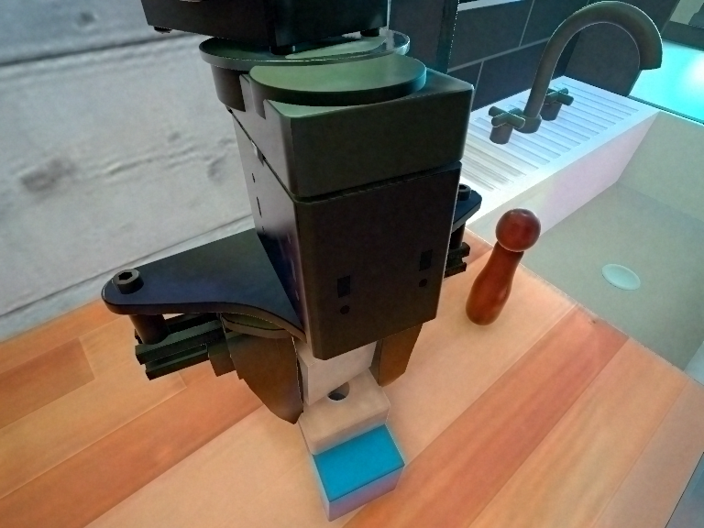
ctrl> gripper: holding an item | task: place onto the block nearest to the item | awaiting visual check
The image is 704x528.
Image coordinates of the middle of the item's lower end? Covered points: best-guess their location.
[323, 351]
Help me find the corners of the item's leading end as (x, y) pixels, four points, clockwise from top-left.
[267, 341], [334, 305], [378, 361], [308, 406]
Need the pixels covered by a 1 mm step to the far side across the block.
2.6
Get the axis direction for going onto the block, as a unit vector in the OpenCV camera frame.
[-0.04, 0.70, 0.71]
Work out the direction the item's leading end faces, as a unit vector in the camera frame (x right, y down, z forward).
[-0.07, 0.65, 0.75]
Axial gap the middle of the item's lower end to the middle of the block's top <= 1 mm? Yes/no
No
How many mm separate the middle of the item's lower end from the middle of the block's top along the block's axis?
5.8 mm
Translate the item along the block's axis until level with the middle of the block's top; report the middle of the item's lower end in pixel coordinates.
[323, 359]
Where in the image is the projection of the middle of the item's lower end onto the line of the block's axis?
[336, 378]
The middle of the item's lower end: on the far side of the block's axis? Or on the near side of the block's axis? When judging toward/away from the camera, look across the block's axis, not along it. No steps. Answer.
Far side
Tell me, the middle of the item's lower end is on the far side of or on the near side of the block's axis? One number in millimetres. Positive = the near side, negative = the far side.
-10.8
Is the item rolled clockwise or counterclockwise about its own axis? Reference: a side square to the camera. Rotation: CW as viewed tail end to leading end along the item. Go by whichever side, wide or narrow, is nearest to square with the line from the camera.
Counterclockwise
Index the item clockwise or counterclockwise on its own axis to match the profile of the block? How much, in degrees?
10.9° clockwise
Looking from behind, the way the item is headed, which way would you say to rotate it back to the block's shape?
Clockwise.
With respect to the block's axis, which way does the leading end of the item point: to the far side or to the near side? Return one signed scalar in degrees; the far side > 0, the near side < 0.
3.8
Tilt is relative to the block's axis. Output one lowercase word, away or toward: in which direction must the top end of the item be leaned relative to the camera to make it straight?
away
